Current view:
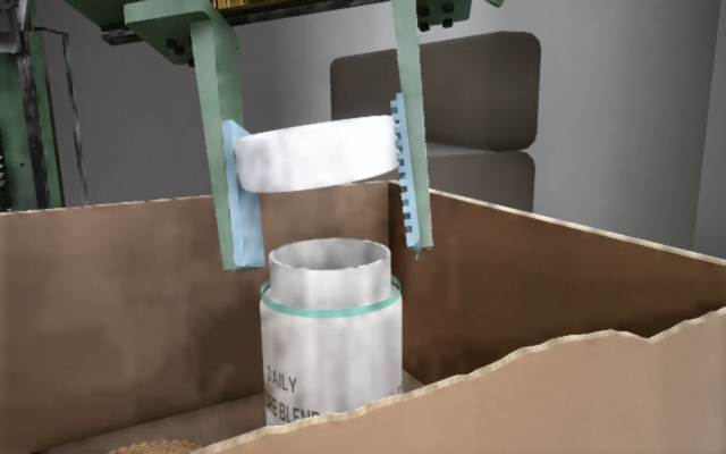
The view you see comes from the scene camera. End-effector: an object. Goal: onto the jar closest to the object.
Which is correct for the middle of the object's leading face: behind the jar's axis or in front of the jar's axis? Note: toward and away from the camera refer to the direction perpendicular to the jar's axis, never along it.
in front
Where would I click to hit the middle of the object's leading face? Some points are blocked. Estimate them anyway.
(322, 176)
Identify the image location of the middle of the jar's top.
(330, 252)
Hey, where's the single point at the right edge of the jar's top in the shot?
(390, 250)
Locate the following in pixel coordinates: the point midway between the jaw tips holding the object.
(332, 256)
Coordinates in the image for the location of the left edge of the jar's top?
(268, 254)
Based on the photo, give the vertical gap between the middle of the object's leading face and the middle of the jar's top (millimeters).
29 mm
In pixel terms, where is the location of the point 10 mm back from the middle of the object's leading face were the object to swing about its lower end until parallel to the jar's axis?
(321, 144)
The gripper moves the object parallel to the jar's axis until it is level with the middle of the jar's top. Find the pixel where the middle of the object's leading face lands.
(325, 265)
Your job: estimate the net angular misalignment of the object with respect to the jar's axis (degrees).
7°
